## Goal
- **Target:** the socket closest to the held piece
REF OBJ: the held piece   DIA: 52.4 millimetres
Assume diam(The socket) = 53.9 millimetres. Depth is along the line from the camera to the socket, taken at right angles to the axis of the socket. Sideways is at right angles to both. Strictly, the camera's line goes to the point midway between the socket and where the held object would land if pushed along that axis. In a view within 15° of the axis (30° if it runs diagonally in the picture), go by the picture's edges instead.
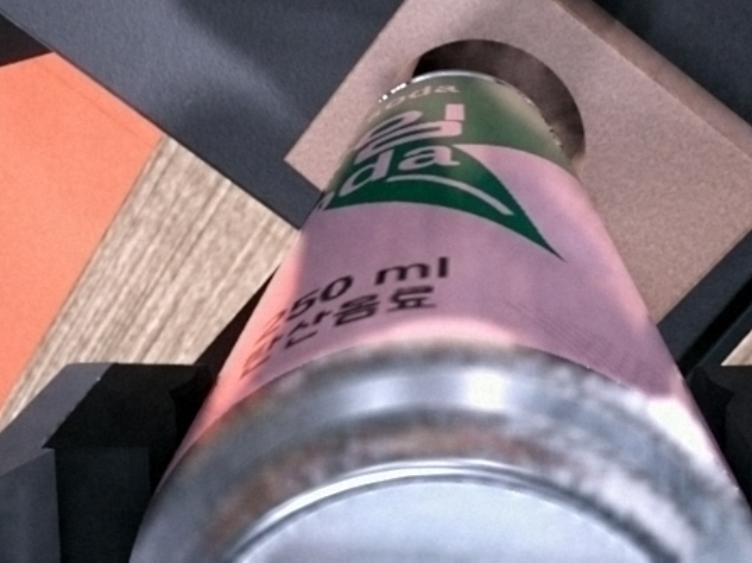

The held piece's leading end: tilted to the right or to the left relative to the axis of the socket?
Left
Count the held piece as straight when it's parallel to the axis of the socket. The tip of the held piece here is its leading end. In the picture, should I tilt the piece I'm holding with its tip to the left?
No
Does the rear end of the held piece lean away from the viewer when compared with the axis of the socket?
No
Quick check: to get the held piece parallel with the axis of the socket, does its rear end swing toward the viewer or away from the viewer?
Away
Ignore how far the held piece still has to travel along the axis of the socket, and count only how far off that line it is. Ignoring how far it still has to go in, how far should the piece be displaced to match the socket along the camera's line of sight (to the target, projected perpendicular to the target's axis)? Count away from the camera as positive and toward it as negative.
-5.2 mm
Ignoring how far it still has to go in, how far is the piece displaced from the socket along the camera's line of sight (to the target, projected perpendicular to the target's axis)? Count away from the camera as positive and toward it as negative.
+5.2 mm
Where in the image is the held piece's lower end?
(454, 175)
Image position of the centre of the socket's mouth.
(478, 142)
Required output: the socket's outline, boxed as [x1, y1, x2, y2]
[377, 39, 584, 242]
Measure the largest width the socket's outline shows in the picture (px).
212
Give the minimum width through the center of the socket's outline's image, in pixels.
199
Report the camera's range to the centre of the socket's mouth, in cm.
20.2 cm
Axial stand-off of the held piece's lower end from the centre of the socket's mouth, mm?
14.1 mm
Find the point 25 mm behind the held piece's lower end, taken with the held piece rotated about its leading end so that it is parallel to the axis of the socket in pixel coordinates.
(433, 216)
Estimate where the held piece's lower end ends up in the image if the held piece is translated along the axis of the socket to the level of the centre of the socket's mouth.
(464, 157)
